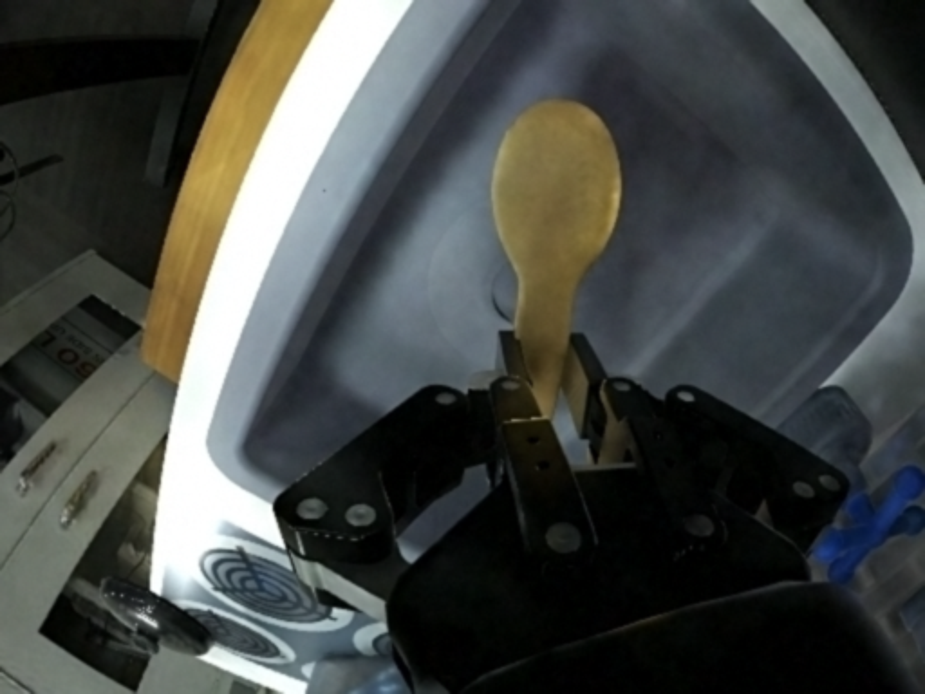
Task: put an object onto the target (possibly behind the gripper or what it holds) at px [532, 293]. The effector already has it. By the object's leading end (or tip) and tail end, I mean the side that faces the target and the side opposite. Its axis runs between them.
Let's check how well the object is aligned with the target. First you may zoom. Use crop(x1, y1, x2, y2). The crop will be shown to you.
crop(220, 40, 740, 560)
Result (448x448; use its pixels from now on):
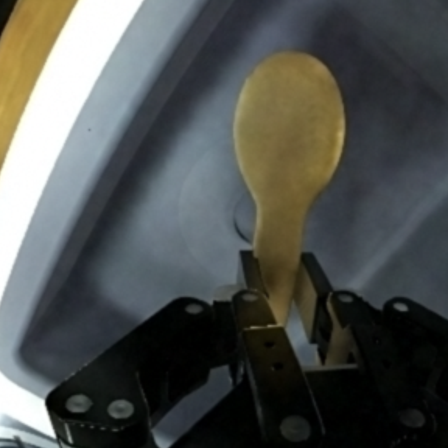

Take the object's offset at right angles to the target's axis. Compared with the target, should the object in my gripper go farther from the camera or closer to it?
It should go farther from the camera.

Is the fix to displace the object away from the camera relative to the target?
Yes

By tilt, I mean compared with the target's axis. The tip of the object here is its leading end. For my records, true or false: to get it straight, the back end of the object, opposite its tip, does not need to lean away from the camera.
False

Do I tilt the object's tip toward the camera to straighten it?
Yes.

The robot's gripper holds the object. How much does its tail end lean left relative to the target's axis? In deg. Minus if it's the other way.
-1

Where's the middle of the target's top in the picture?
(268, 218)

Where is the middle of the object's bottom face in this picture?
(273, 251)

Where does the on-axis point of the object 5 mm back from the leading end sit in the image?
(274, 256)

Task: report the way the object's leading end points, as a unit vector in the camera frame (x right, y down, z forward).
[0.05, -0.49, 0.87]

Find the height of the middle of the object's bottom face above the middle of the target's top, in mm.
46.5 mm

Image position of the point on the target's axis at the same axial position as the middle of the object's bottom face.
(276, 265)

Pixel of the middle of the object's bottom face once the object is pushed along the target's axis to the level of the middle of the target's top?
(265, 206)

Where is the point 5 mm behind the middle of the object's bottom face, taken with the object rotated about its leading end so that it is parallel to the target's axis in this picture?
(274, 257)
